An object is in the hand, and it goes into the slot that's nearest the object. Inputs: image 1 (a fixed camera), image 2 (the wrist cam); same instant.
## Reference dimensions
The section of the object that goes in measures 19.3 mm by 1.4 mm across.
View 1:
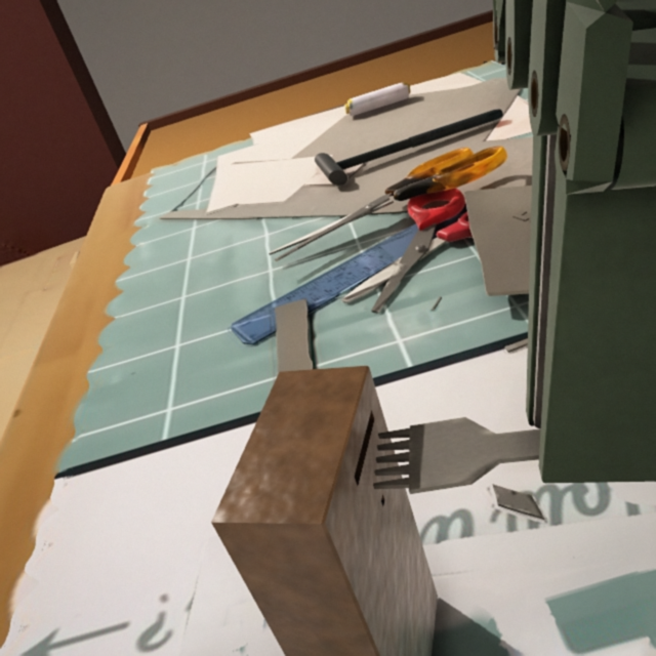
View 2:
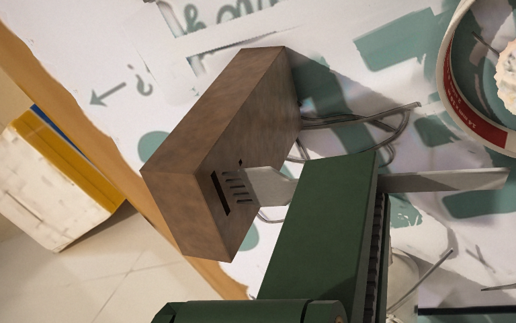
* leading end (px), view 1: [374, 460]
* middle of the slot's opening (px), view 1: [364, 446]
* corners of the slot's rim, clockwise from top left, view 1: [371, 409], [374, 419], [357, 487], [354, 477]
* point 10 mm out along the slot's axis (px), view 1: [408, 445]
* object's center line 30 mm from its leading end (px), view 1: [509, 445]
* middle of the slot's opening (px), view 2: [220, 194]
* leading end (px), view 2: [229, 188]
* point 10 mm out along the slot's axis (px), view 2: [244, 196]
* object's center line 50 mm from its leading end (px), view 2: [356, 183]
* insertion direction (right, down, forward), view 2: [-0.90, -0.05, 0.44]
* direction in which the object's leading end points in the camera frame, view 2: [-0.86, 0.06, 0.51]
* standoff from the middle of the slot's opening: 1.5 mm
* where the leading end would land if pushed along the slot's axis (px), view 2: [225, 187]
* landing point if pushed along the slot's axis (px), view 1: [368, 460]
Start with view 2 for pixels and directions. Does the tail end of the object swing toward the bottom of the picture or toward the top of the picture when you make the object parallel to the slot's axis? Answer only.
down
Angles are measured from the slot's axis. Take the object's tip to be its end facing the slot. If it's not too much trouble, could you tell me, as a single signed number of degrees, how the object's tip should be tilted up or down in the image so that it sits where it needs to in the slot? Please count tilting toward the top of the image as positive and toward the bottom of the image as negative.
+6°
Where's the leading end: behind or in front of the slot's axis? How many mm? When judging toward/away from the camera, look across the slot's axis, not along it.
behind, 3.2 mm
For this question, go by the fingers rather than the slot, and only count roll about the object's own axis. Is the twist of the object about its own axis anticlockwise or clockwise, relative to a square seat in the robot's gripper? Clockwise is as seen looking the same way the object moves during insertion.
anticlockwise
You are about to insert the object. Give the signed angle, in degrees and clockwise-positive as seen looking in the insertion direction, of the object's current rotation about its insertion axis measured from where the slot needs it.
-3°
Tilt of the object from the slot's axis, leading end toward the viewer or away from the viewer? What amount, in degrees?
away, 5°
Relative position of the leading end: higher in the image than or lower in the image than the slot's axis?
higher
